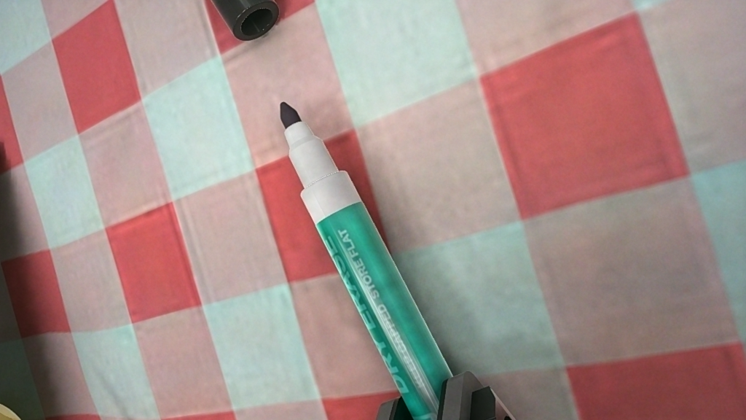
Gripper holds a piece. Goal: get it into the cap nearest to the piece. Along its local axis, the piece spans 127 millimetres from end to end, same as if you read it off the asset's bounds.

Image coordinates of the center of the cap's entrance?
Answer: (257, 22)

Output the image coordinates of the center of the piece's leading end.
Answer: (282, 102)

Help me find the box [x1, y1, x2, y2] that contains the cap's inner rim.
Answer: [241, 8, 272, 35]

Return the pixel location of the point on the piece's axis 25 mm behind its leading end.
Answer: (321, 178)

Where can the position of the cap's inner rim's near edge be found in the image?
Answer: (251, 13)

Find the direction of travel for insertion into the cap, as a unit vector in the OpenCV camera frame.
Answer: [-0.56, -0.81, 0.18]

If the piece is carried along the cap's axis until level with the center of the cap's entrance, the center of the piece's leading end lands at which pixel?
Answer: (230, 28)

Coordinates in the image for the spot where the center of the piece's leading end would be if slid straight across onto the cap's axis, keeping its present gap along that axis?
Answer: (307, 94)

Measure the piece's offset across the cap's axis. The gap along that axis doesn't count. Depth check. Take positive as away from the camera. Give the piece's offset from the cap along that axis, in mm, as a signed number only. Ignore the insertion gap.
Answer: -5.4

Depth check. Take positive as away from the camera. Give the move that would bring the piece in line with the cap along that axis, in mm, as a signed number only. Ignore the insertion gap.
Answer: +5.4

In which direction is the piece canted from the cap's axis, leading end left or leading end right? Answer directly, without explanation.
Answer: Right

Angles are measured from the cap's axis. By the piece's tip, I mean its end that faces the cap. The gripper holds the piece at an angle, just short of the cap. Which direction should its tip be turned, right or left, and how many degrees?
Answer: Left, 7.4 degrees

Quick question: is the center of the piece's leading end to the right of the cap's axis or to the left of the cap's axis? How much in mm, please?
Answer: Left, 7.5 mm

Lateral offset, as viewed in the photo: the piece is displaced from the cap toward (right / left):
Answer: Left

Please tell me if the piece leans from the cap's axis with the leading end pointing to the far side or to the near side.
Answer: Near side

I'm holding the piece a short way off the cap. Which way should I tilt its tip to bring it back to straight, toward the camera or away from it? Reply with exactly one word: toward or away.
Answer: away

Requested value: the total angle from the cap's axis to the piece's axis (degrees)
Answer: 8.6°
